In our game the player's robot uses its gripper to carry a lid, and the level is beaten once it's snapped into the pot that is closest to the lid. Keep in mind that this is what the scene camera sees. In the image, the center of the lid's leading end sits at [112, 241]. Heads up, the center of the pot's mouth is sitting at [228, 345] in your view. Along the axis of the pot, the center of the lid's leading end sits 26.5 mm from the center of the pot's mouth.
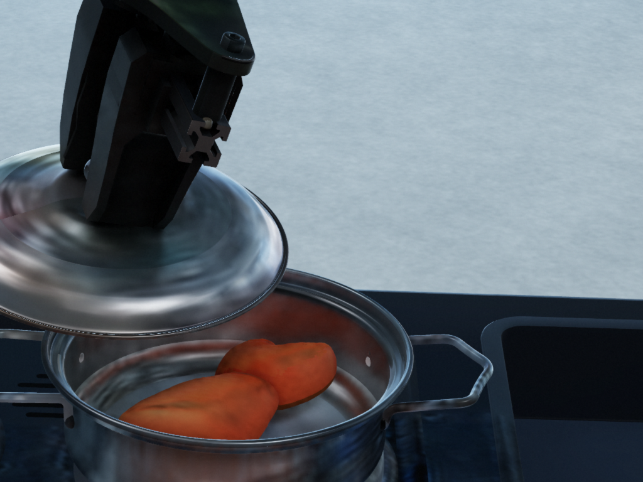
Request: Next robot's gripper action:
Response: Swing the lid's rear end 4° left and 6° away from the camera, pivoting on its lower end. Shift the lid 31.4 mm right and 9.7 mm toward the camera. Then slide it straight in.
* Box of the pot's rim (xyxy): [48, 264, 404, 442]
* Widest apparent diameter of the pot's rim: 356 px
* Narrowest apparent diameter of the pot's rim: 177 px
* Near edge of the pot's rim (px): [234, 443]
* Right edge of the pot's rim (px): [406, 345]
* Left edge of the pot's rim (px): [47, 345]
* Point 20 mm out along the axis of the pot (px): [230, 280]
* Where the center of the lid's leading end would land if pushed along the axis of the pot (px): [113, 327]
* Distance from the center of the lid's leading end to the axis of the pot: 32.9 mm
